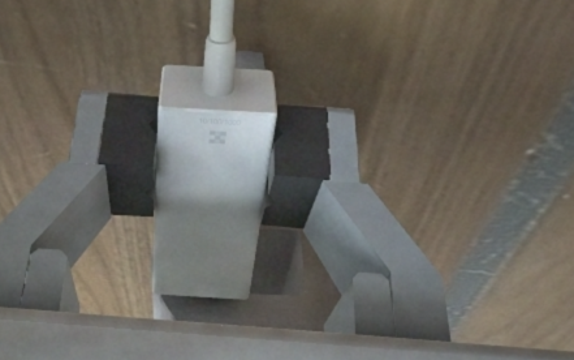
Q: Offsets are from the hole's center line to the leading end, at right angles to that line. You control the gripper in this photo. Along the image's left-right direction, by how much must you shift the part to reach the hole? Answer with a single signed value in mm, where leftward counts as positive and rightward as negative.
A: -11.6 mm

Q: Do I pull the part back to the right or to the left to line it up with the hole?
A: right

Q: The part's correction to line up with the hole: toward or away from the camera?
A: Away

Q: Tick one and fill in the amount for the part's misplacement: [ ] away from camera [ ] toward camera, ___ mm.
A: Toward camera, 6.5 mm

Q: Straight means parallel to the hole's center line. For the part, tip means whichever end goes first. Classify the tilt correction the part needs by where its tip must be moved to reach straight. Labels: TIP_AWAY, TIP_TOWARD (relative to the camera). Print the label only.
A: TIP_AWAY

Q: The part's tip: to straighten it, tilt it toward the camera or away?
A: Away, by 13°.
